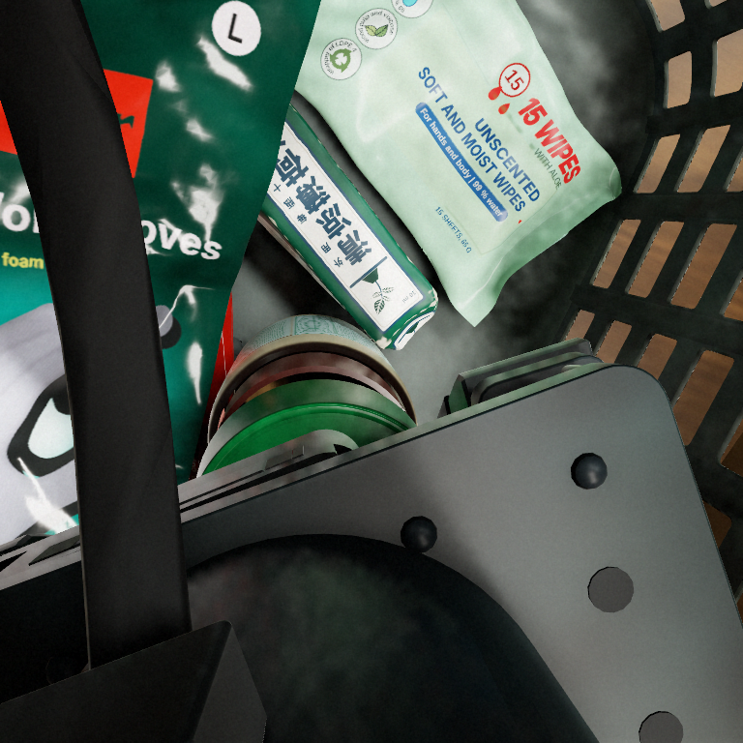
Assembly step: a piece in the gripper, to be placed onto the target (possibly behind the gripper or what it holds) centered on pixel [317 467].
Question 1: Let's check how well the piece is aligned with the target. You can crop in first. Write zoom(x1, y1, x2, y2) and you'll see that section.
zoom(50, 270, 450, 670)
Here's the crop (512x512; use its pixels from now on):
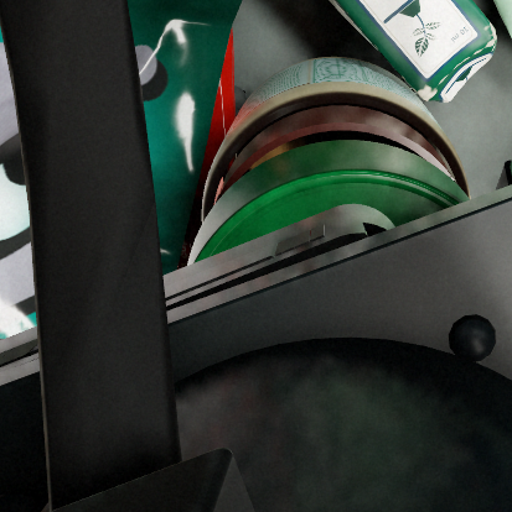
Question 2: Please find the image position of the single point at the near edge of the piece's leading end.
(332, 140)
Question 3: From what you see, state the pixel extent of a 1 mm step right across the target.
4.6
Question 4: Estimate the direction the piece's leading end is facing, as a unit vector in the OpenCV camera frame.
[-0.15, -0.24, 0.96]
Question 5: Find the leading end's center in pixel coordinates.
(344, 288)
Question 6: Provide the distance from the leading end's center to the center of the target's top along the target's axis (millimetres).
4 mm
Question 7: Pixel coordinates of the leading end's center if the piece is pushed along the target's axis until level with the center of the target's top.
(343, 281)
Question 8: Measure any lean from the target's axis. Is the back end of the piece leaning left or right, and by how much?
Right, 2°
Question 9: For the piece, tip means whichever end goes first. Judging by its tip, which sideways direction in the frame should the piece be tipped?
Right
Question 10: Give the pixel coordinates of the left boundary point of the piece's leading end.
(186, 306)
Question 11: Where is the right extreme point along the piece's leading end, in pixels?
(494, 270)
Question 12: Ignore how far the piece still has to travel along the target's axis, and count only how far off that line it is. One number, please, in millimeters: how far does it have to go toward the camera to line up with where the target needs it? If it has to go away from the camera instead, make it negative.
+7 mm
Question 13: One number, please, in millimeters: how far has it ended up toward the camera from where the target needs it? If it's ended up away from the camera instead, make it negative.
-7 mm
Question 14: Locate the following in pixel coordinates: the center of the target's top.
(342, 252)
